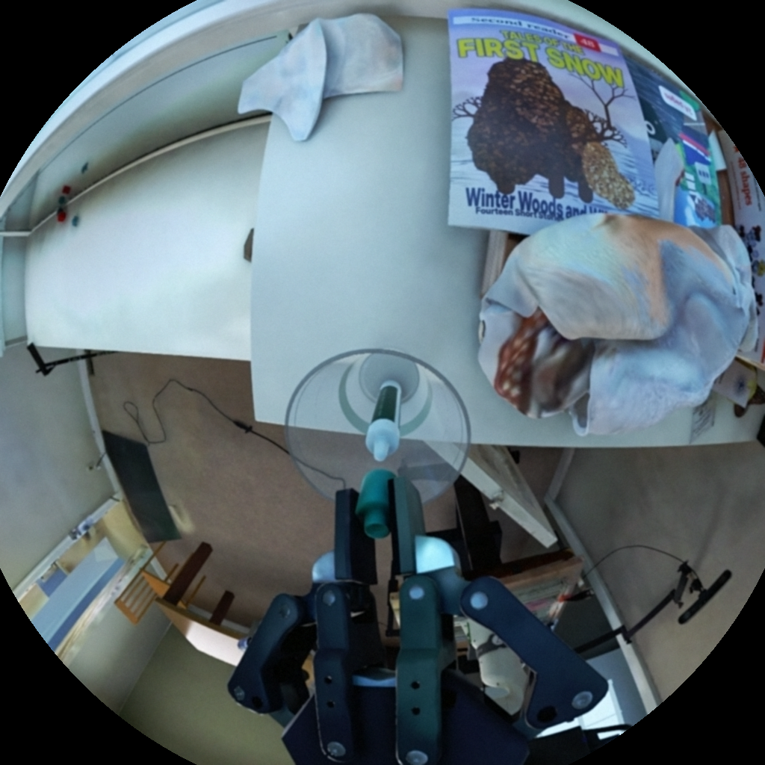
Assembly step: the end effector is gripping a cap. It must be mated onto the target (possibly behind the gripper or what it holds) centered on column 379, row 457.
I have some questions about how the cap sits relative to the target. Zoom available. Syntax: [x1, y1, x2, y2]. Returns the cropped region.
[320, 430, 430, 540]
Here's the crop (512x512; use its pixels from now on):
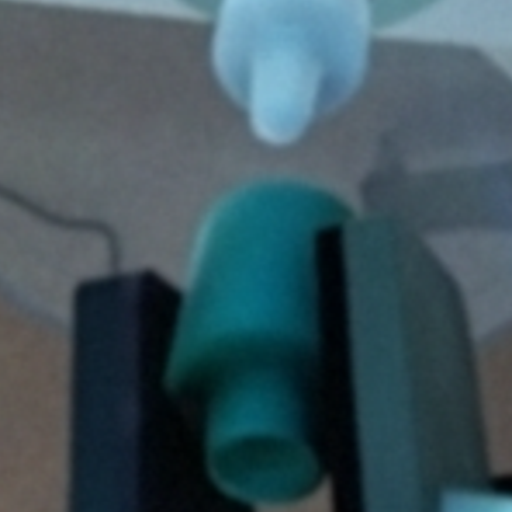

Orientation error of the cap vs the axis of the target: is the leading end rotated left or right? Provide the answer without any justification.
Left

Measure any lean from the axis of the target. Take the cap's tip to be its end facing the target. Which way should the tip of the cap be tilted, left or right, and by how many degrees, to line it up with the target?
Right, 2 degrees

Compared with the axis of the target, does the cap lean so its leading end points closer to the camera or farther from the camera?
Closer

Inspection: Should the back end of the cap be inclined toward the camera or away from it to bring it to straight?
The back end should be inclined 4° toward the camera.

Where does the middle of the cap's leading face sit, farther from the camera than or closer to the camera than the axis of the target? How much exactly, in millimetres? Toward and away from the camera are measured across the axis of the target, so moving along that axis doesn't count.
2.3 mm farther

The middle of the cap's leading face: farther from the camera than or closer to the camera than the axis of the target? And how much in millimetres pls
2.3 mm farther
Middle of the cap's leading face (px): [287, 249]
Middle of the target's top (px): [277, 127]
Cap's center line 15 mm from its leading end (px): [276, 360]
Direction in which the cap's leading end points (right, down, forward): [0.06, -0.37, 0.93]
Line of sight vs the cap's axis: 42°
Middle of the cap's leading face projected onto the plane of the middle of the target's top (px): [301, 149]
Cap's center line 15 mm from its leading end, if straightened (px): [273, 352]
